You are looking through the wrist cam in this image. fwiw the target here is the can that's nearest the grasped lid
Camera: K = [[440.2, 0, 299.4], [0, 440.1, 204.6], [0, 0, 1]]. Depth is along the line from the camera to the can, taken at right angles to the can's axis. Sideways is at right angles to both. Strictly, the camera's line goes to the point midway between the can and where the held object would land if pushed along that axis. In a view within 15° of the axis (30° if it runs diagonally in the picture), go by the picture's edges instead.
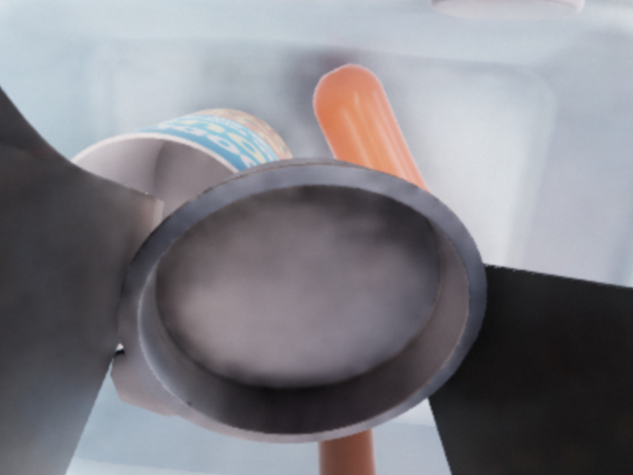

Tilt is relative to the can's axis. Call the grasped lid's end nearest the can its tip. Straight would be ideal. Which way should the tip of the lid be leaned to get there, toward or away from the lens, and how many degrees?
Away from the lens, 8°
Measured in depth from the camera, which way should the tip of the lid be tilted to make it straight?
Away from the camera
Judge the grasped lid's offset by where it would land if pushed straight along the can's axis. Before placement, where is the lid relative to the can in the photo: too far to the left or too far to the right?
It's too far to the right.
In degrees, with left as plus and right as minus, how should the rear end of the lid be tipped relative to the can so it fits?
+13°
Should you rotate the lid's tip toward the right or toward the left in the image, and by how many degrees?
Toward the right, 13°
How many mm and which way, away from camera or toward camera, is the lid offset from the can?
19 mm toward the camera.
